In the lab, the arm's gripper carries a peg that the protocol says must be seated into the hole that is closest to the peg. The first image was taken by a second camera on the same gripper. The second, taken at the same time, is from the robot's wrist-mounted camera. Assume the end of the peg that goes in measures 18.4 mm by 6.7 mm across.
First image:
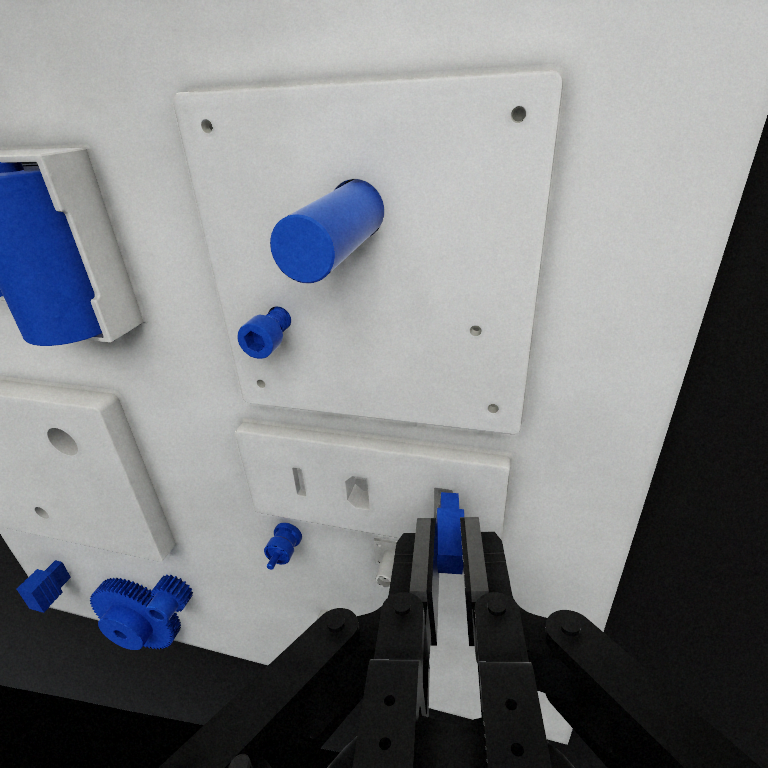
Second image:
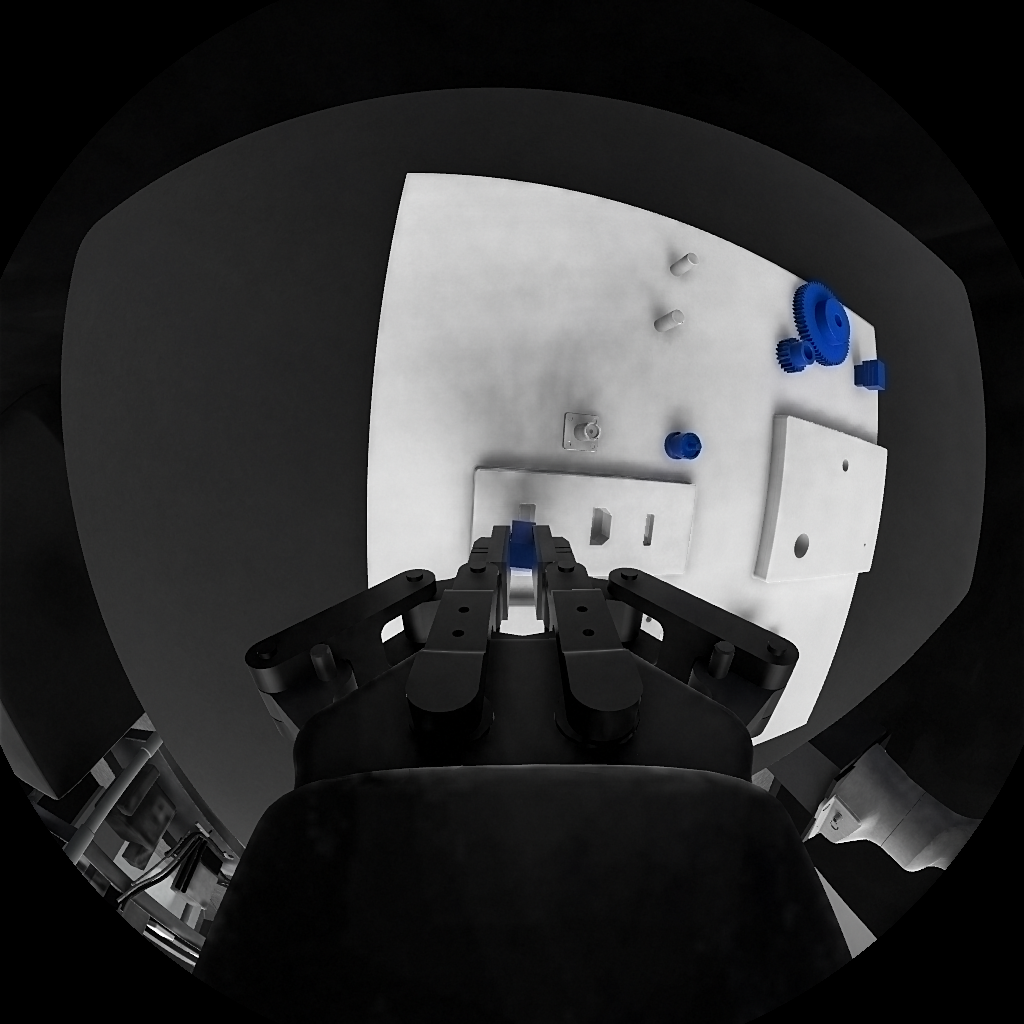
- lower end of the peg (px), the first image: (448, 509)
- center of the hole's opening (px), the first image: (442, 506)
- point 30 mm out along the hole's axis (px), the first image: (429, 565)
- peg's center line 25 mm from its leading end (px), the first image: (450, 563)
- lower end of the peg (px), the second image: (521, 540)
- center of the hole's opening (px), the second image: (526, 524)
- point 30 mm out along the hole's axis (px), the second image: (540, 540)
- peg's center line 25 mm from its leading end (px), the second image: (521, 555)
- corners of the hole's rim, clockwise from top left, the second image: (519, 503), (535, 504), (532, 545), (516, 544)
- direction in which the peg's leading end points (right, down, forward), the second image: [0.02, -0.16, 0.99]
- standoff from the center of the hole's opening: 7.2 mm
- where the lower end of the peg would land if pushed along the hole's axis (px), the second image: (518, 536)
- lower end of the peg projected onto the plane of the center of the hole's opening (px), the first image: (451, 497)
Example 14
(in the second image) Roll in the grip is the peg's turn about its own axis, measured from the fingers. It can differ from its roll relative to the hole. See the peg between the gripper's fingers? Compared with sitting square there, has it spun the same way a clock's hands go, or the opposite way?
It has spun the same way as a clock's hands, by 7°.
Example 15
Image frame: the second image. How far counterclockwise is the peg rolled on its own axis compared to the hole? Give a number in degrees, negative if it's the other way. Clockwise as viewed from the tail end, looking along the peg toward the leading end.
-2
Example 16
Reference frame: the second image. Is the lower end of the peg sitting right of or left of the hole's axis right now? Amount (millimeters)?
left, 3.6 mm
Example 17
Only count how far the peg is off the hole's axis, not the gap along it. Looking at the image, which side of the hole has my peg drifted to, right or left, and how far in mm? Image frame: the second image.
Left, 3.6 mm
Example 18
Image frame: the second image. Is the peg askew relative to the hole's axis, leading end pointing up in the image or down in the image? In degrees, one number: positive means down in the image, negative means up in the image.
1
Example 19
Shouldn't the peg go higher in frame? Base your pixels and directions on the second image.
Yes
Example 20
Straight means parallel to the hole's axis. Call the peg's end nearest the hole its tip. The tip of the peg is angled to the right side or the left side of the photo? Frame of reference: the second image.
It is angled to the right side.
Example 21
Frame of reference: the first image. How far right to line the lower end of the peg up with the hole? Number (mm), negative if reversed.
-2.4
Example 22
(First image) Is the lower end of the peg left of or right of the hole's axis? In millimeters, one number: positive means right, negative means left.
2.4
